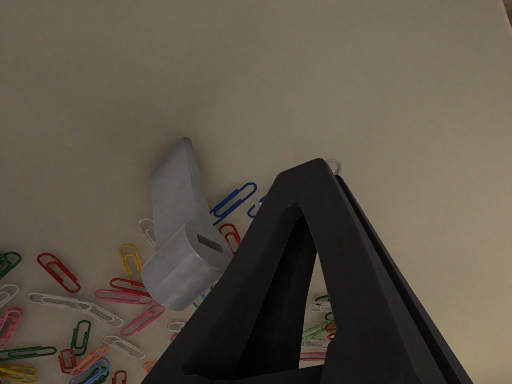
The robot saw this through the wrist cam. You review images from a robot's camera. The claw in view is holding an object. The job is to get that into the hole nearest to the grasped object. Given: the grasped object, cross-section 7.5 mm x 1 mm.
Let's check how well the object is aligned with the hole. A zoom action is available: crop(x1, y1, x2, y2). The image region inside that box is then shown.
crop(180, 170, 280, 270)
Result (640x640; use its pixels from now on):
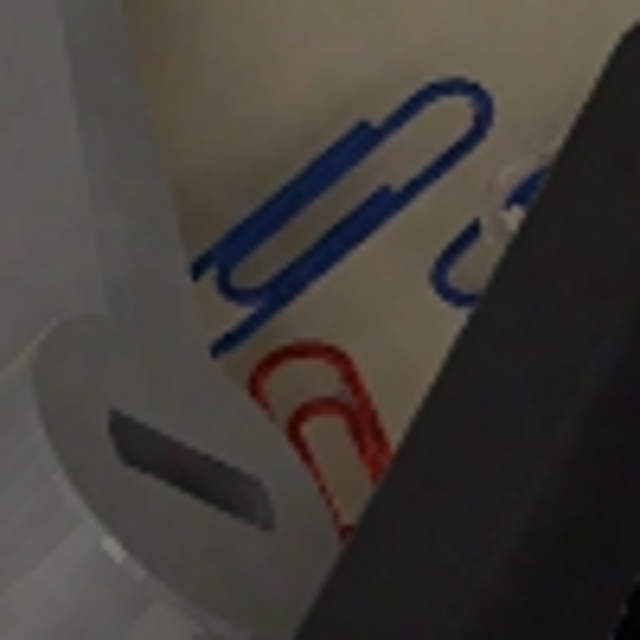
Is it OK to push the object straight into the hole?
No. Tilt the object's tail end 12° toward the top of the picture, pivoting on its leading end. Turn it 8° counterclockwise, as seen from its tail end. Shift the object 2.1 mm toward the top of the picture and 1.8 mm to the near side. Then push it straight in.
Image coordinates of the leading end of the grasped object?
(496, 250)
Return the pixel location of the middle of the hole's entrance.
(193, 471)
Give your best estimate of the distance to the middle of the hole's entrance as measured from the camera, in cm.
16.8 cm
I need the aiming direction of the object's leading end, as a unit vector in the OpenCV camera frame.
[-0.80, 0.48, 0.36]
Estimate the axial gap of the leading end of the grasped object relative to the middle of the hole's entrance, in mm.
17.9
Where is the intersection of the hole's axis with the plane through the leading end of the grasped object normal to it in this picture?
(451, 226)
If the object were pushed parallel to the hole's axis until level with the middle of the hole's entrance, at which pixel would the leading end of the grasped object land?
(238, 492)
